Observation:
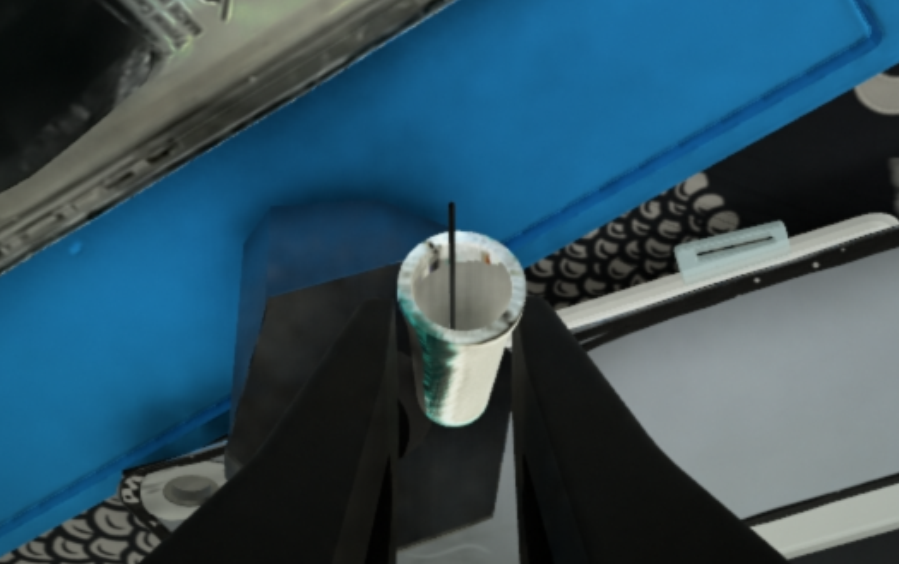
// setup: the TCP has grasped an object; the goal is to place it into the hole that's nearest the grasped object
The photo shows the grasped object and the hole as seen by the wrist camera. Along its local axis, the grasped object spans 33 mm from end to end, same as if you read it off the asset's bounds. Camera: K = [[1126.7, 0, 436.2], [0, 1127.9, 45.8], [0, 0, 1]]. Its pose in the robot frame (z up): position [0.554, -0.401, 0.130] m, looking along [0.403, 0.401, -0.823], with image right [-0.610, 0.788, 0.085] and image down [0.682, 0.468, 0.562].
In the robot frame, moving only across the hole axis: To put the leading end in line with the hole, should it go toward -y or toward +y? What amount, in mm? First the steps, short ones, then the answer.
Move to the right ≈ -7.0 mm, along [-0.49, 0.87, 0.01]
Move toward the bottom of the picture ≈ -0.2 mm, along [0.42, 0.23, 0.88]
y: -7.0 × 0.87 + -0.2 × 0.23 = -6.1 mm
Answer: -y, 6.1 mm

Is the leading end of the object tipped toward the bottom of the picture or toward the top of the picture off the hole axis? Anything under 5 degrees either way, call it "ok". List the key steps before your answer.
Leading end at (452, 395)
30 mm back along its center line: (464, 232)
If it were straight, that would be at (516, 328)
The difference has a component of 99.0 px toward the top of the picture
At about 11.76 px/mm, that's 99.0 / 11.76 = 8.4 mm
Its back end leans asin(8.4 / 30) = 16° that way, so its leading end points toward the bottom of the picture
Answer: Down

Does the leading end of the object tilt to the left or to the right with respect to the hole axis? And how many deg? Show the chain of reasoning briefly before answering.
Leading end at (452, 395)
30 mm back along its center line: (464, 232)
If it were straight, that would be at (516, 328)
The difference has a component of 46.8 px to the left
At about 11.71 px/mm, that's 46.8 / 11.71 = 4.0 mm
Its back end leans asin(4.0 / 30) = 8° that way, so its leading end points to the right
Answer: Right, 8 degrees

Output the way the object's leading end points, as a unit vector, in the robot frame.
[0.78, 0.59, -0.21]

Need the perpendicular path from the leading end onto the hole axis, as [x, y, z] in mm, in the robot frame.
[3.4, -6.2, -0.2]

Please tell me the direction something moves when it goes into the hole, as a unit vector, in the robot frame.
[0.76, 0.44, -0.48]

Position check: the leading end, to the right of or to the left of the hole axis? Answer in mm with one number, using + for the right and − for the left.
7.0

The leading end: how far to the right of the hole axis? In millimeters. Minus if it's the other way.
7.0

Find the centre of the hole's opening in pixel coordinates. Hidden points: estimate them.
(378, 403)

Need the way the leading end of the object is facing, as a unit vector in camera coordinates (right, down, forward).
[-0.02, 0.69, 0.72]

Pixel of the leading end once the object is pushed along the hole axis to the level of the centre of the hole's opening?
(441, 406)

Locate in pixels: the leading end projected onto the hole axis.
(386, 391)
